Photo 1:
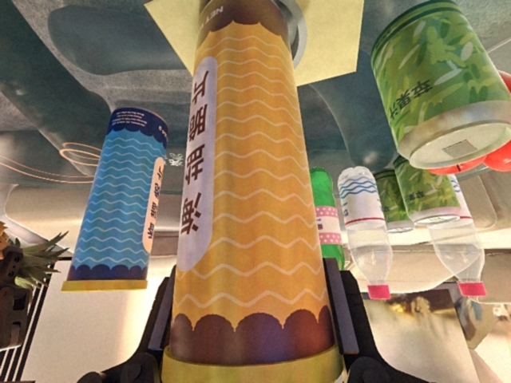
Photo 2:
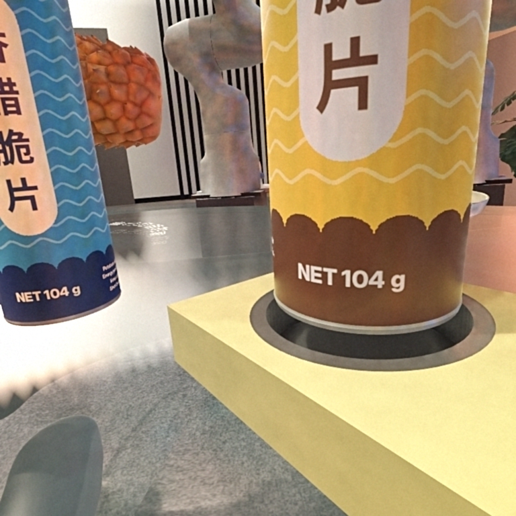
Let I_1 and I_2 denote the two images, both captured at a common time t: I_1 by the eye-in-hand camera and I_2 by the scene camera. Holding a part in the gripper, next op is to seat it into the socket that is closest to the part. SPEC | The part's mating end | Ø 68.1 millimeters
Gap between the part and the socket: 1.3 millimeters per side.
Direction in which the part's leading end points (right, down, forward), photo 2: [0.06, 0.96, 0.28]
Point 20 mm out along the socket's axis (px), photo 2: (362, 255)
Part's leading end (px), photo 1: (243, 41)

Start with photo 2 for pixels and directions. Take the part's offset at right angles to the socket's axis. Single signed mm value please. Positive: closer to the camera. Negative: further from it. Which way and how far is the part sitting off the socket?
-9.2
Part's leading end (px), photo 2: (361, 293)
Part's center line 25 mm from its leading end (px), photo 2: (363, 229)
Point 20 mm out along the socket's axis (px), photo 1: (253, 64)
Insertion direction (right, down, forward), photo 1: [-0.02, -0.93, 0.38]
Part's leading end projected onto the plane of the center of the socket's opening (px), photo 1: (243, 39)

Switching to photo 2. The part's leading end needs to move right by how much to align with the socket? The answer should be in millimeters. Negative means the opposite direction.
0.1
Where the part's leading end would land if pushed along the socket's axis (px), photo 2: (361, 298)
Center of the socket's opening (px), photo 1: (253, 46)
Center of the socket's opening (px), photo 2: (362, 308)

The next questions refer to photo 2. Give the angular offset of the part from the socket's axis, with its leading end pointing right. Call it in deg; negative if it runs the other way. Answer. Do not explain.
-1

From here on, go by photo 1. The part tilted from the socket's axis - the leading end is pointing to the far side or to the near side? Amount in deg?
Far side, 1°

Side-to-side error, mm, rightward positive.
-7.7 mm

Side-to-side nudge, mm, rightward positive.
7.7 mm
